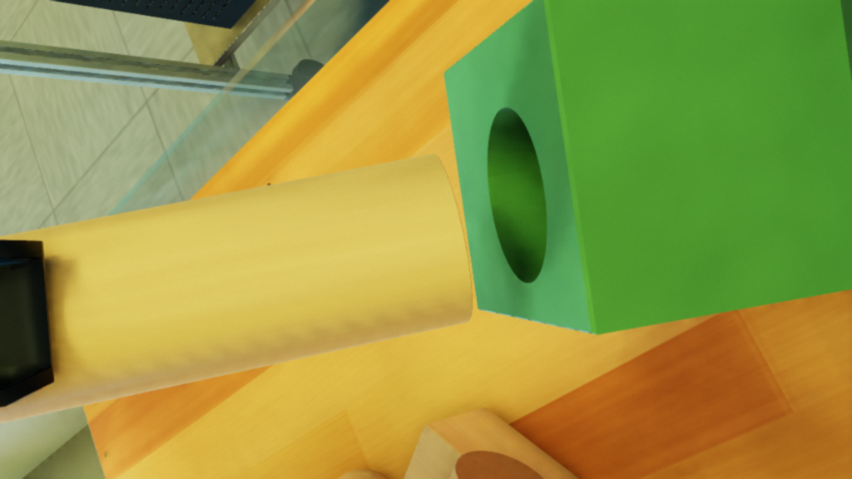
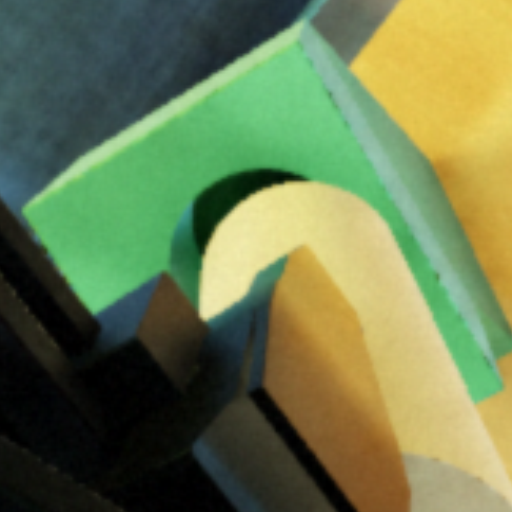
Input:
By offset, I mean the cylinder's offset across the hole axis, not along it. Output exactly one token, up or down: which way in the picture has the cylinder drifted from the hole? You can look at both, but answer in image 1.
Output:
down

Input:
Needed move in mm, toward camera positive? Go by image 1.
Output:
2 mm

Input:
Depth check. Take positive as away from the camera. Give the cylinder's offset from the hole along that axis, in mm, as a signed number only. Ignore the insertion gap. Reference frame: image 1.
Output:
+2

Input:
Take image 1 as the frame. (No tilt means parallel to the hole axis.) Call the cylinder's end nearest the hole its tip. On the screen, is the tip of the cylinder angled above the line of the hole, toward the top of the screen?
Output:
Yes

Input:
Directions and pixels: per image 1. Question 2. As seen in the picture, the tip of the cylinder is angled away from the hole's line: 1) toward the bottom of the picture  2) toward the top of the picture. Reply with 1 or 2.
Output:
2

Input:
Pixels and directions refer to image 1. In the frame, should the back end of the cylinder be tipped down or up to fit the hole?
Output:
up

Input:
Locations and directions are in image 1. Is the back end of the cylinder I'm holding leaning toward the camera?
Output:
No.

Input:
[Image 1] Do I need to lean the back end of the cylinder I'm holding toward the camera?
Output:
Yes.

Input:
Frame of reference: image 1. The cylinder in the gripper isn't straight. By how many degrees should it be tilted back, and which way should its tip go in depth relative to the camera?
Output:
4°, tip away from the camera
